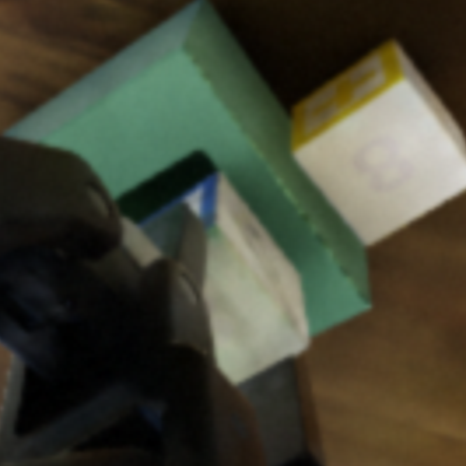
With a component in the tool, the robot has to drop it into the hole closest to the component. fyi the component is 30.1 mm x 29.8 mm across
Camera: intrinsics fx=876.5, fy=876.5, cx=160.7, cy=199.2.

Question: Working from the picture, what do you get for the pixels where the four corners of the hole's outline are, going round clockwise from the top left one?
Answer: (72, 224), (200, 145), (293, 270), (165, 336)
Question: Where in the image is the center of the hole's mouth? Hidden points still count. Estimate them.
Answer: (182, 247)
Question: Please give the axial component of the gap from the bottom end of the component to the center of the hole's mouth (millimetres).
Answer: 3.2 mm
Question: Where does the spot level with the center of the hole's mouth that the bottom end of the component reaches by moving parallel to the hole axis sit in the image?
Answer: (206, 251)
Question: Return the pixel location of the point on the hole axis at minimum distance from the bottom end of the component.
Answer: (180, 254)
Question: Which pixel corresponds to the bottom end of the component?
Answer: (204, 259)
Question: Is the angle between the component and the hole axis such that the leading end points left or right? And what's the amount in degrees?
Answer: left, 2 degrees
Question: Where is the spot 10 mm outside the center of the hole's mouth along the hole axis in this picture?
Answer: (176, 270)
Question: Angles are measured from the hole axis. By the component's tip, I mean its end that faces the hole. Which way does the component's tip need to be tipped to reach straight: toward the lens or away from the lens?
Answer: Toward the lens, by 8°.
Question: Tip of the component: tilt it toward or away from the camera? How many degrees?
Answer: Toward, 8°
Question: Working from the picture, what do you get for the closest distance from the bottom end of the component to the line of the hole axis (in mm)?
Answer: 5.3 mm
